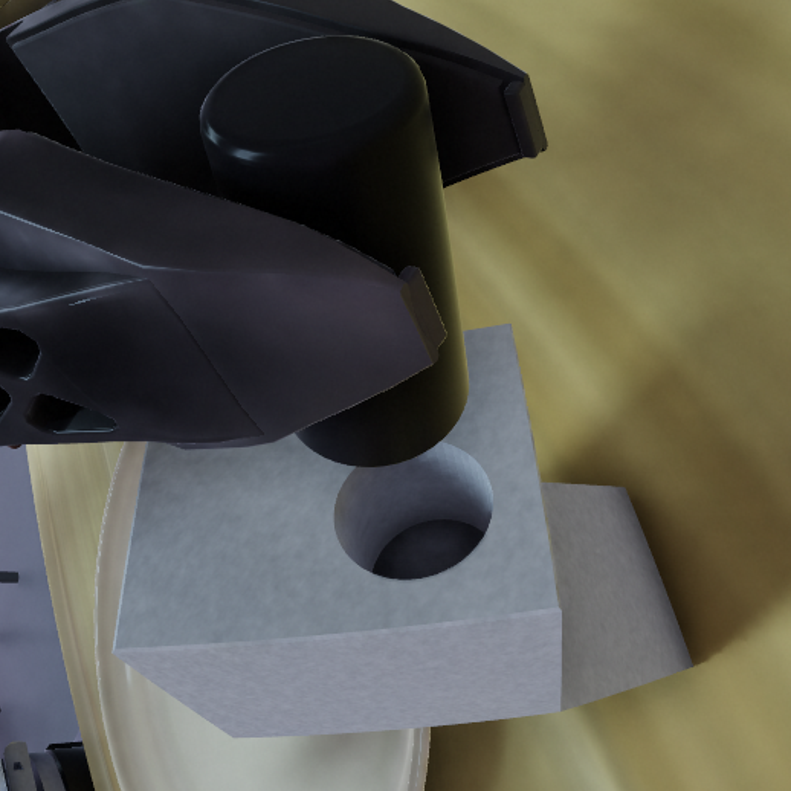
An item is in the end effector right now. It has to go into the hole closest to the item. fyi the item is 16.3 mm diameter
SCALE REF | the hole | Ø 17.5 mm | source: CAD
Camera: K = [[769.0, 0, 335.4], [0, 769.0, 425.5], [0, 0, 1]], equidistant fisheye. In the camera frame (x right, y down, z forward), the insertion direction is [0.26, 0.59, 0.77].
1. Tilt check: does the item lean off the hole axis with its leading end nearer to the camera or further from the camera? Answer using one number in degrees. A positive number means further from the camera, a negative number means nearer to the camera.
5
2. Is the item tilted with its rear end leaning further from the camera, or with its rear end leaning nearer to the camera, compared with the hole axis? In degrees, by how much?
nearer, 5°
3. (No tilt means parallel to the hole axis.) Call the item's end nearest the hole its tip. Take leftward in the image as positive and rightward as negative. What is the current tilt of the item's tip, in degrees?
4°
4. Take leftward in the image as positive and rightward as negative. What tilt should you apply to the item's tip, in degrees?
-4°
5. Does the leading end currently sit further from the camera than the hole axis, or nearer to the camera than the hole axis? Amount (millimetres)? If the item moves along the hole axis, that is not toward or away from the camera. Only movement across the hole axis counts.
0 mm
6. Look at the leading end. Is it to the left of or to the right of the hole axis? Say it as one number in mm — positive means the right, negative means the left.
0
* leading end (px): (375, 388)
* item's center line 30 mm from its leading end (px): (309, 91)
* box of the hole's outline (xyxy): [333, 439, 493, 579]
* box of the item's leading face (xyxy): [284, 317, 469, 469]
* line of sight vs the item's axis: 37°
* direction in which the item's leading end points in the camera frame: [0.17, 0.55, 0.82]
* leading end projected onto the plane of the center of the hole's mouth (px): (415, 504)
